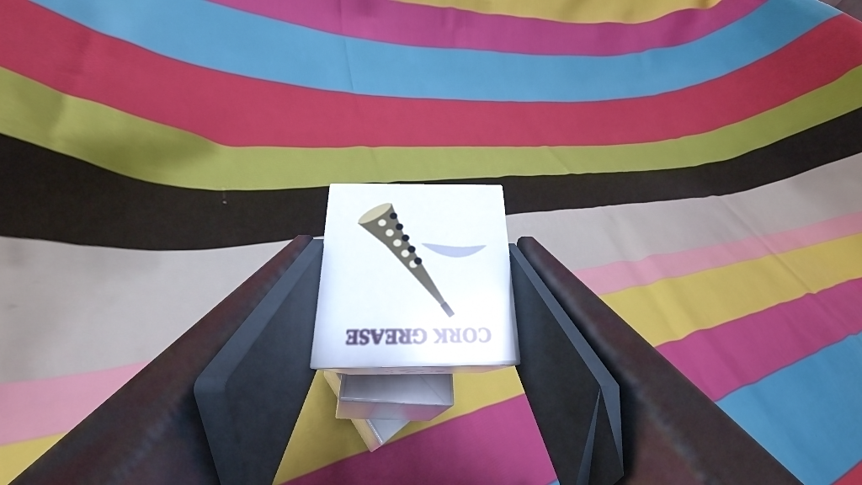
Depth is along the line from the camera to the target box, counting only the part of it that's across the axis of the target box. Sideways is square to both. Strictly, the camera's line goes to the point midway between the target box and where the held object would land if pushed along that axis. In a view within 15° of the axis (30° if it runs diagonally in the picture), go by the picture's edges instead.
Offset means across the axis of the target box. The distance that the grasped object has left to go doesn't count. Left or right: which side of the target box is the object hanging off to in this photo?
left
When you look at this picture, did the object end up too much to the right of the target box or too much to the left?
left
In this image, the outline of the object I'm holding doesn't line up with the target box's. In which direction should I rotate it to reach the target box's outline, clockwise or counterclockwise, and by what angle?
Clockwise, 2°.
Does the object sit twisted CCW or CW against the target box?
It sits twisted 2° CCW.
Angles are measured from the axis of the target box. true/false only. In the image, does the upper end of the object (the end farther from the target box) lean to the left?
true
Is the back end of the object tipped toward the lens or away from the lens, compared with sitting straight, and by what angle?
Toward the lens, 17°
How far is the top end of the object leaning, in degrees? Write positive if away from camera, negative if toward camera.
-17°
